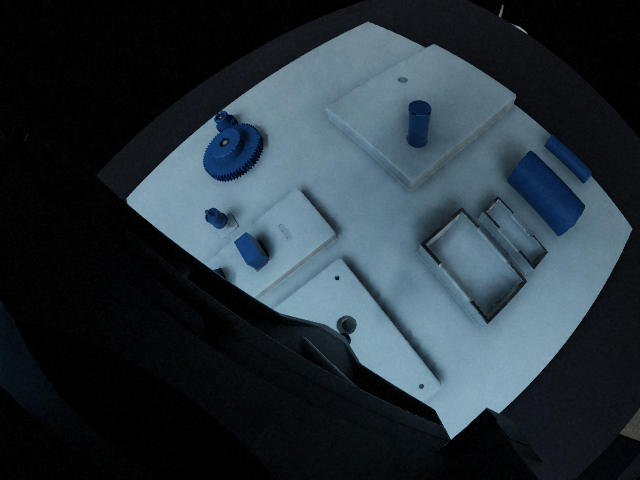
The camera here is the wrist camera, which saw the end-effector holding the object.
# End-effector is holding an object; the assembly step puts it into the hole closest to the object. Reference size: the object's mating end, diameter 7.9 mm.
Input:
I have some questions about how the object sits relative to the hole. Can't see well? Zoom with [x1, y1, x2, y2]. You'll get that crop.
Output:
[310, 290, 410, 390]
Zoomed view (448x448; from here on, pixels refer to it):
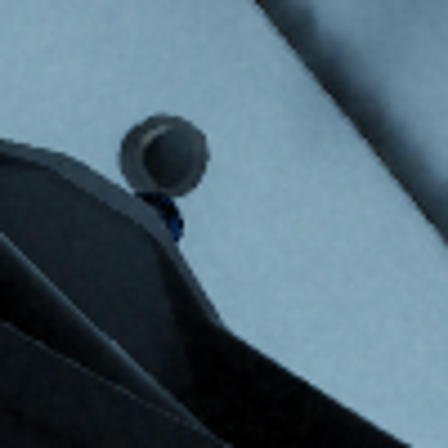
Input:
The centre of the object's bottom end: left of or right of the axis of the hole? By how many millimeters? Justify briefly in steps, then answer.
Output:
Leading end at x=151, y=225, hole at x=163, y=157
Gap along the axis ≈ 33.9 mm
Pushed straight in, it lands at x=188, y=214
Its miss has a component of 24.7 px right
Scale that way ≈ 6.98 px/mm
Offset = 24.7 / 6.98 = 3.5 mm
Answer: 3.5 mm right
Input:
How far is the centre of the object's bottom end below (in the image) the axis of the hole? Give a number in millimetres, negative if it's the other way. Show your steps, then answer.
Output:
Leading end at x=151, y=225, hole at x=163, y=157
Gap along the axis ≈ 33.9 mm
Pushed straight in, it lands at x=188, y=214
Its miss has a component of 57.6 px down in the image
Scale that way ≈ 6.93 px/mm
Offset = 57.6 / 6.93 = 8.3 mm
Answer: 8.3
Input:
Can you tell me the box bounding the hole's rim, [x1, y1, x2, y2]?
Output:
[133, 127, 194, 188]
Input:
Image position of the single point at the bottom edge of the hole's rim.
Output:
x=163, y=188
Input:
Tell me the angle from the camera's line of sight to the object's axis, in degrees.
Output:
25
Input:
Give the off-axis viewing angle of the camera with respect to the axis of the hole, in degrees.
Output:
8
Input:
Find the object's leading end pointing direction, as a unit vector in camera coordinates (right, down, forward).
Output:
[0.48, 0.24, 0.84]
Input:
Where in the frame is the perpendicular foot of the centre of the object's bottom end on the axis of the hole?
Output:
x=121, y=154
